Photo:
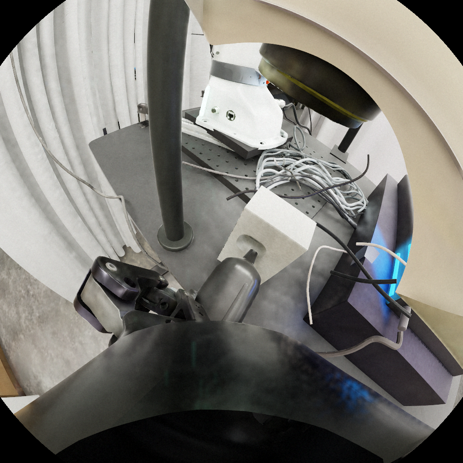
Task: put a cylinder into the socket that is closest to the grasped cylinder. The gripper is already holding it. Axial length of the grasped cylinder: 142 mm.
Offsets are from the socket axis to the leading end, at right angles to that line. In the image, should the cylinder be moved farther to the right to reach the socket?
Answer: No
